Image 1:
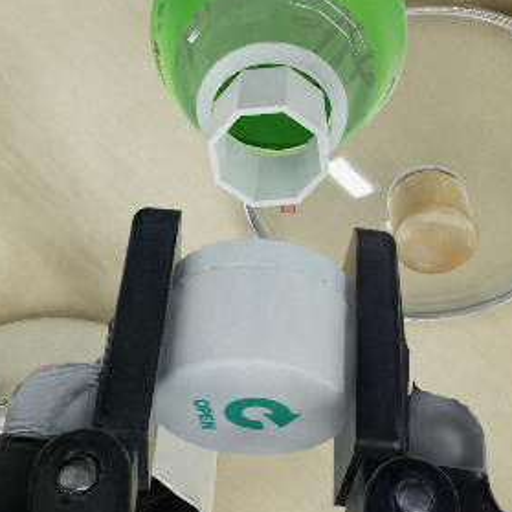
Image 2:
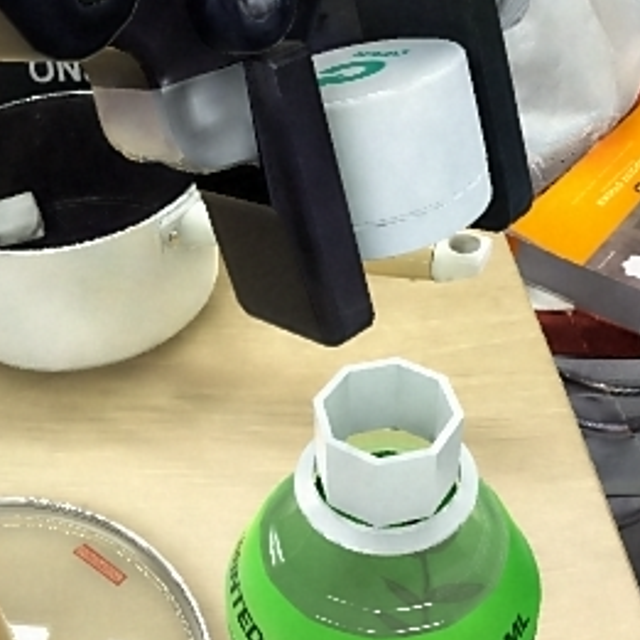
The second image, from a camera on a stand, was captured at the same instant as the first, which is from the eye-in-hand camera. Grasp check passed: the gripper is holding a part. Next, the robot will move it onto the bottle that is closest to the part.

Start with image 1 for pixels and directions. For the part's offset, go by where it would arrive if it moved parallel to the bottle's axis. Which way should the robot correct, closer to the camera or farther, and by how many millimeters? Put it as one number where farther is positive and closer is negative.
-0.7 mm
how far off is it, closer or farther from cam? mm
farther, 0.7 mm
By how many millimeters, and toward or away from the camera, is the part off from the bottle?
0.7 mm away from the camera.
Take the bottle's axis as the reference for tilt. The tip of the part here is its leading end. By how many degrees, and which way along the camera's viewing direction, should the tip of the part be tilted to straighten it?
17° away from the camera
